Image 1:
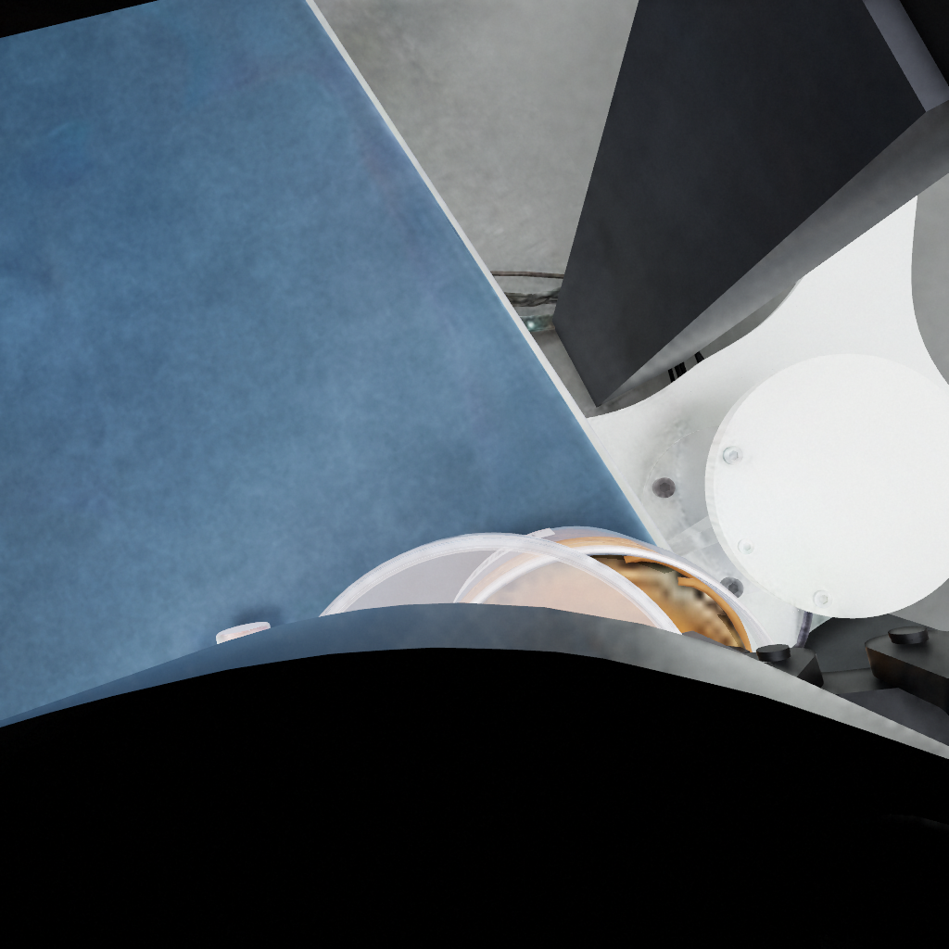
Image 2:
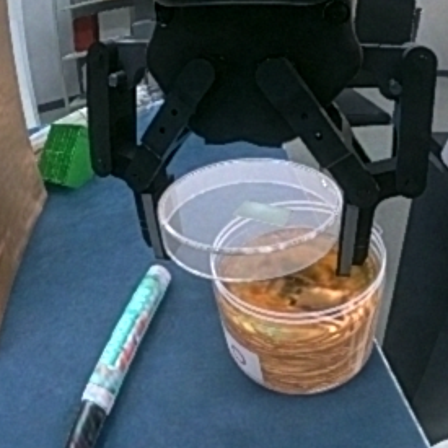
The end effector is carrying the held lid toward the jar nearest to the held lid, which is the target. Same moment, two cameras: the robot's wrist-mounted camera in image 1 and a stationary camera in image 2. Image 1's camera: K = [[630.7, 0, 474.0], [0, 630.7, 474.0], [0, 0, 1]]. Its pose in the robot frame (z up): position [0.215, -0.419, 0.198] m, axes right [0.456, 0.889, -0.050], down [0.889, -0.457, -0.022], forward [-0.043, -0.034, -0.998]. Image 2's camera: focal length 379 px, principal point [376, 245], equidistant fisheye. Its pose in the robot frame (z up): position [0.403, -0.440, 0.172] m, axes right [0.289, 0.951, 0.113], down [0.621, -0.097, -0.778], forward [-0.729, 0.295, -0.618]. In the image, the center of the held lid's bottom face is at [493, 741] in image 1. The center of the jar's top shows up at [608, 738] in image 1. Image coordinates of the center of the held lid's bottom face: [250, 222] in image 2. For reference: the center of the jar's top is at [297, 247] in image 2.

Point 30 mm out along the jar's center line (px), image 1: [638, 812]
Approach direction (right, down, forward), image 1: [0.05, 0.02, 1.00]
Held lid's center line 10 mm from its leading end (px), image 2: [249, 203]
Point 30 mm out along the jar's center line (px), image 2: [297, 190]
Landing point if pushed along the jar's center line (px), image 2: [252, 235]
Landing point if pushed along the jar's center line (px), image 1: [494, 727]

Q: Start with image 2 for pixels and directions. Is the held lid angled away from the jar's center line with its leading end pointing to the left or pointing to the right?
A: Left

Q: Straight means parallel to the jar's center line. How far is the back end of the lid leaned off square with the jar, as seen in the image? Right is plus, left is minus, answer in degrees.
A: 2°

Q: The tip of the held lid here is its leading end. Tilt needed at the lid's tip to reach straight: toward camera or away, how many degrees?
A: Away, 2°

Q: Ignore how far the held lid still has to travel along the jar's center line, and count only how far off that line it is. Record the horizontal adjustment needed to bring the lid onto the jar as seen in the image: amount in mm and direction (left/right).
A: 20.9 mm right

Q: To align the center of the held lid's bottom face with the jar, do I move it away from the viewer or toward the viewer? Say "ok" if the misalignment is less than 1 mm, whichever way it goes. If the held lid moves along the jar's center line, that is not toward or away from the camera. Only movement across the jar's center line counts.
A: Toward

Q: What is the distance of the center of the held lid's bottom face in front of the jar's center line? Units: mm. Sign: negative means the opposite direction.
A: -11.7

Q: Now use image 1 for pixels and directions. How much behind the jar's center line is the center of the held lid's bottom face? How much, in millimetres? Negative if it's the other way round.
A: -6.1

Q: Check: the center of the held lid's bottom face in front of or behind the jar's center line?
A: In front
